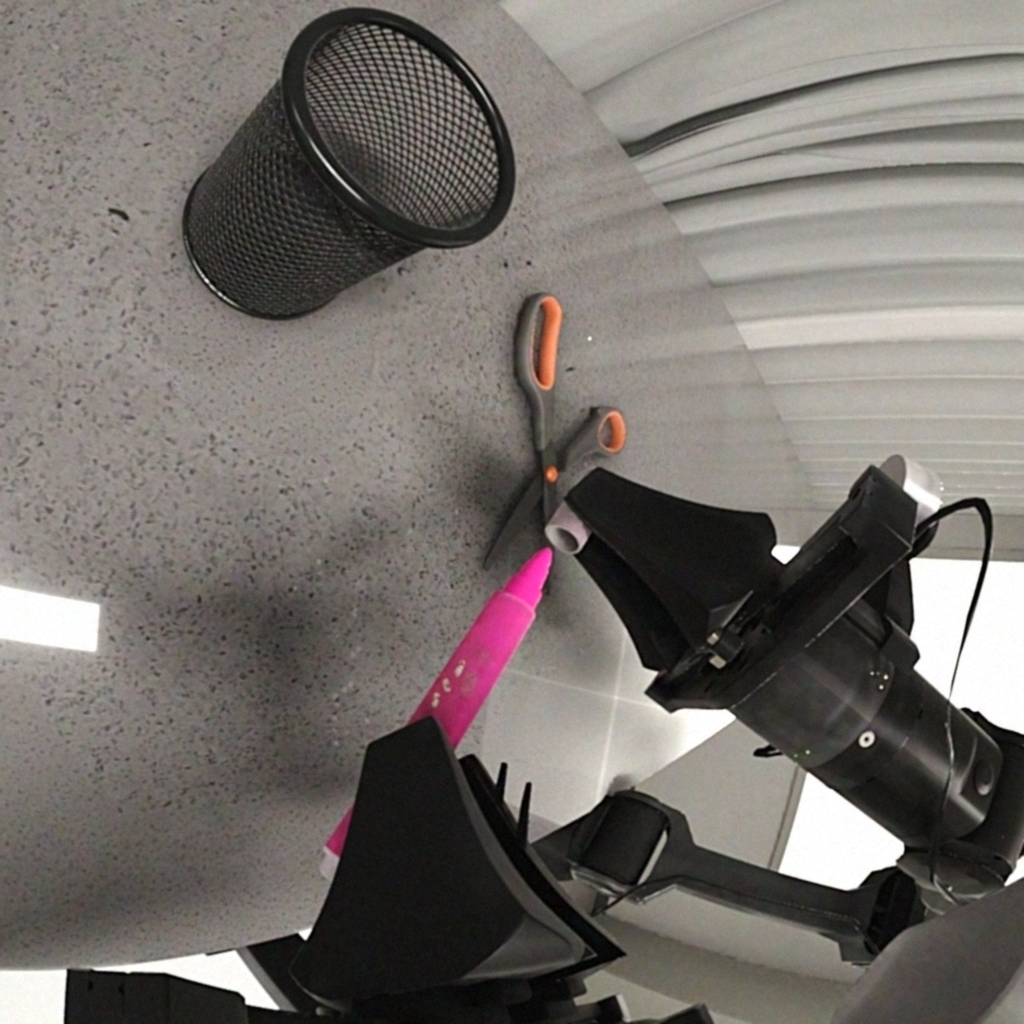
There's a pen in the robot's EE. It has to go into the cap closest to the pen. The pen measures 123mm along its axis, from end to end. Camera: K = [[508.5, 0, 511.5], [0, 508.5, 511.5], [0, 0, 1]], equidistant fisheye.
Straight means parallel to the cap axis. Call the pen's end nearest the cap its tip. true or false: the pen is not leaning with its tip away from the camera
false

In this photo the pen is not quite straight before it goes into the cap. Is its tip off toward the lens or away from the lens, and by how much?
Away from the lens, 2°

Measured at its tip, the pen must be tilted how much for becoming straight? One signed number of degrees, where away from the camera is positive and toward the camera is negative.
-2°

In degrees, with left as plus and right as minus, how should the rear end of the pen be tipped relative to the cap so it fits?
+2°

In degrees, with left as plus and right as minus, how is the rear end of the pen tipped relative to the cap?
-2°

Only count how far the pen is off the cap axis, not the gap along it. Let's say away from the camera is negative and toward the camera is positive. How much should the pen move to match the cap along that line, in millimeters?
-6.2 mm

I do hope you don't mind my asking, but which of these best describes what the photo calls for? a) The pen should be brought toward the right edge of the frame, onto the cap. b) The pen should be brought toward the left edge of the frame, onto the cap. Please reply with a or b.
a

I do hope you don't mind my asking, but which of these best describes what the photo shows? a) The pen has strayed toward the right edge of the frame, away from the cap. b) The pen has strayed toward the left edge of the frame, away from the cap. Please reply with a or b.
b
